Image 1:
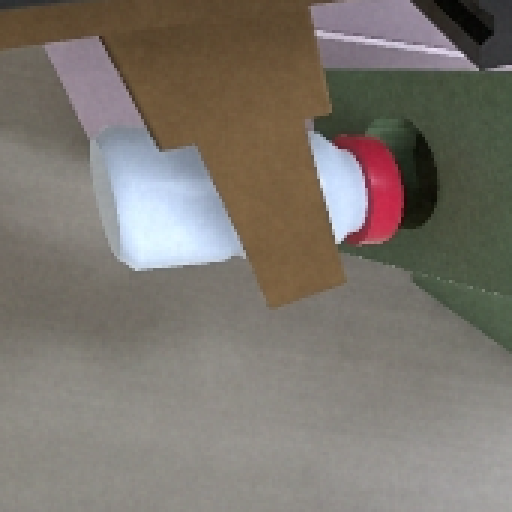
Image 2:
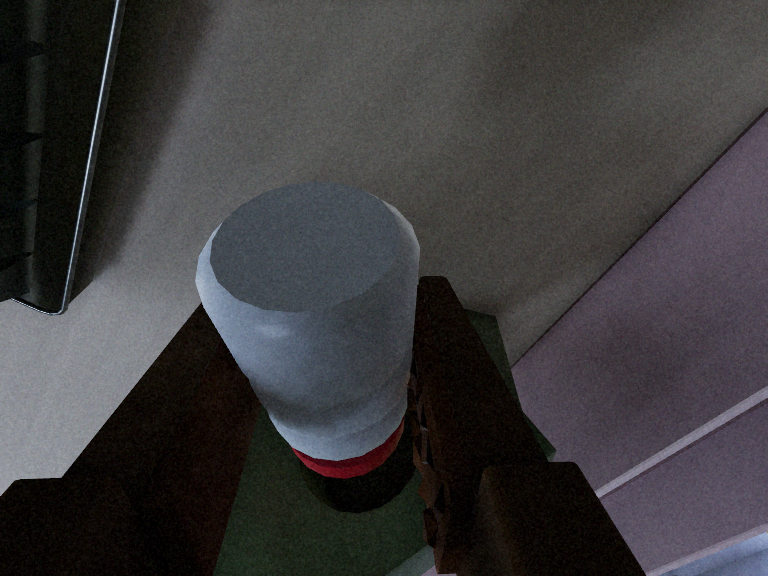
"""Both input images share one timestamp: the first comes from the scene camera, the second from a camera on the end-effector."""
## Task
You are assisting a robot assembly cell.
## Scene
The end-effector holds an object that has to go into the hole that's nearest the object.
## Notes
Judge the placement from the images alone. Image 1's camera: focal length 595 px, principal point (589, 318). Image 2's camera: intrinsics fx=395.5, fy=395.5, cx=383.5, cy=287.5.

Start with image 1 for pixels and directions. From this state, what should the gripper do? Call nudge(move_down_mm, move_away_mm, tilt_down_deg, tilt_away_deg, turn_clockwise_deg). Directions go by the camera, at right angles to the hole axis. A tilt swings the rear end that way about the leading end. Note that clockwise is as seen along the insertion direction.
nudge(-2.7, -1.0, 6, -10, 0)
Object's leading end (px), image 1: (379, 190)
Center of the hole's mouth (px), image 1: (398, 173)
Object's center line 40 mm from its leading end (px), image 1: (137, 198)
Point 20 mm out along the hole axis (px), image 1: (309, 185)
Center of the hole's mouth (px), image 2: (358, 440)
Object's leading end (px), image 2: (346, 417)
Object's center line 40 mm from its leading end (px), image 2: (312, 265)
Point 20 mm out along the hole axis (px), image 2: (322, 398)
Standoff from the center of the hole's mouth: 4.8 mm
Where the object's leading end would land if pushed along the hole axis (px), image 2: (354, 426)
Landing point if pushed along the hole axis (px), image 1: (398, 187)

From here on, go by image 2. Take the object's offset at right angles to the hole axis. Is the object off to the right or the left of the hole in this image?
The left

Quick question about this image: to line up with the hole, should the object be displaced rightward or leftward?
It should be displaced rightward.
